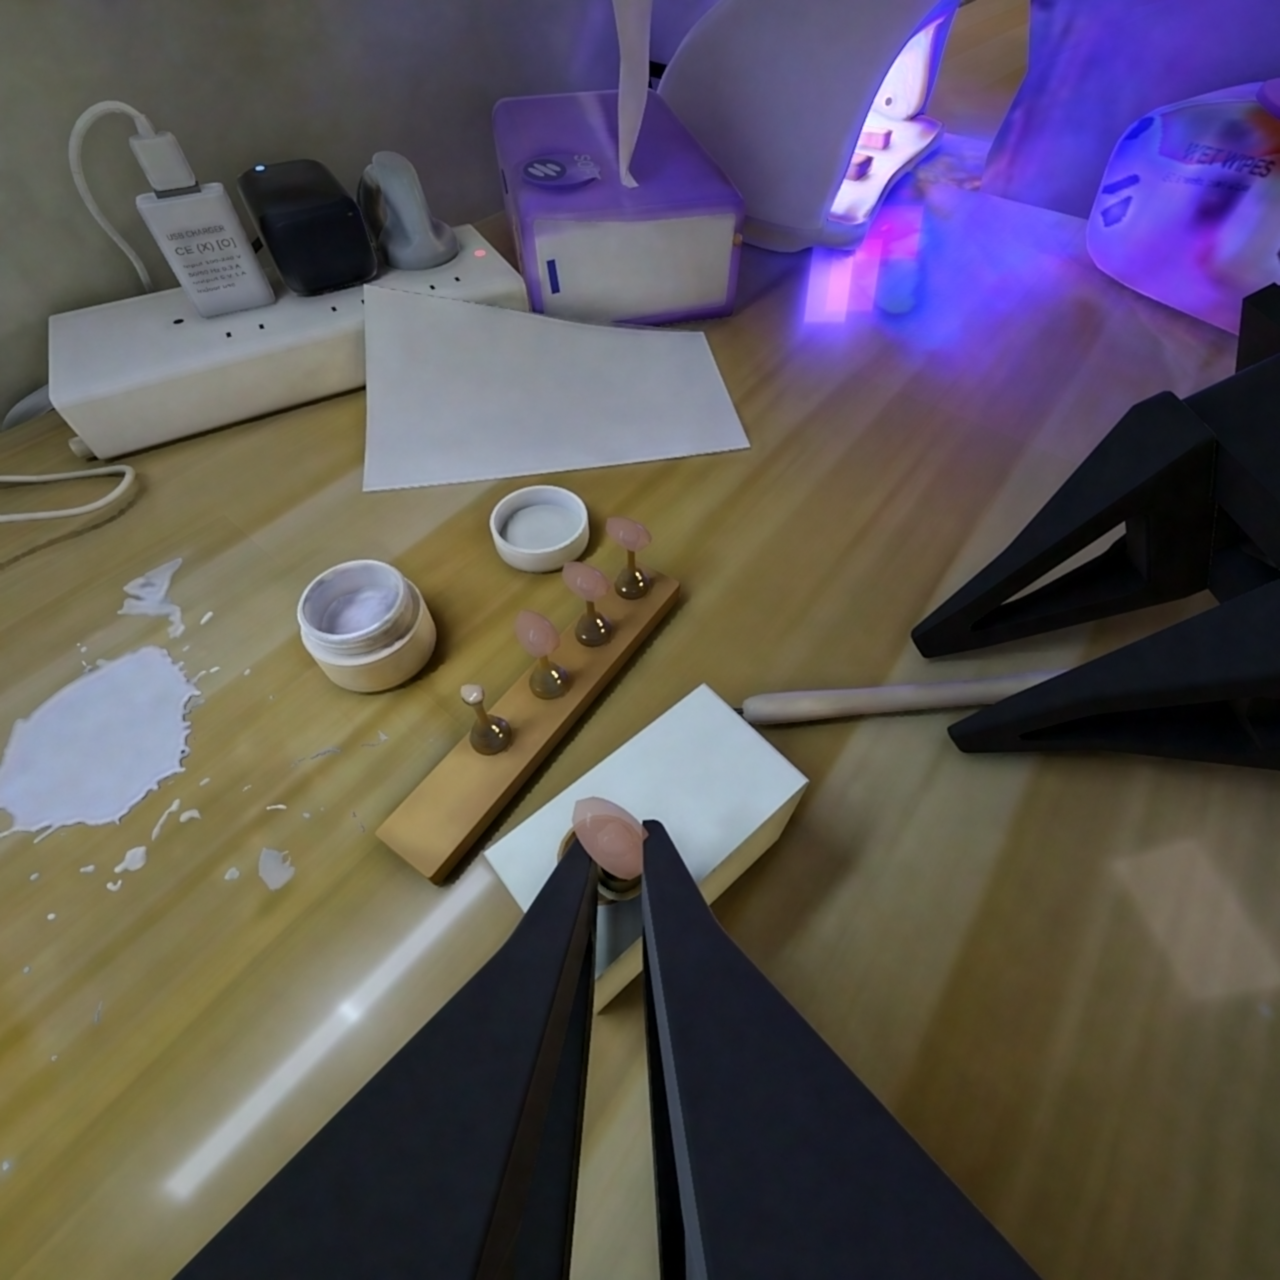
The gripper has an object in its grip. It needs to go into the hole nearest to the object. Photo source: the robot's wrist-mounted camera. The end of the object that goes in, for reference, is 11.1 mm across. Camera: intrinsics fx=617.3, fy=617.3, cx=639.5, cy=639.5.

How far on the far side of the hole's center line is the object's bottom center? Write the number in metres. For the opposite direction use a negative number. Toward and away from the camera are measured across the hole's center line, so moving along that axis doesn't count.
-0.003
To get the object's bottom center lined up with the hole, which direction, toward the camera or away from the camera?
Away
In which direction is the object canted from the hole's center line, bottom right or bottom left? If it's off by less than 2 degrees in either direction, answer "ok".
ok
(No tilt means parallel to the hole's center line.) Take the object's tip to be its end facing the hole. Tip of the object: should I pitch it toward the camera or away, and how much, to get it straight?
Toward, 5°
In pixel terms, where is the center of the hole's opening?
[601, 858]
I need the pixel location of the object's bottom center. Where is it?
[621, 868]
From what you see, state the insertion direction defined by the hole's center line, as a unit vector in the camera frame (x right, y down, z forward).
[0.00, 0.58, 0.81]
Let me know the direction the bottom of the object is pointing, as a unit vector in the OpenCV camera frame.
[0.01, 0.51, 0.86]
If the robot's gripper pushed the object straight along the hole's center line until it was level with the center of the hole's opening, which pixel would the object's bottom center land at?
[621, 872]
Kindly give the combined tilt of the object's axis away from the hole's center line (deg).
5
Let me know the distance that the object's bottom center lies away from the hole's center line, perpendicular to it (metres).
0.005
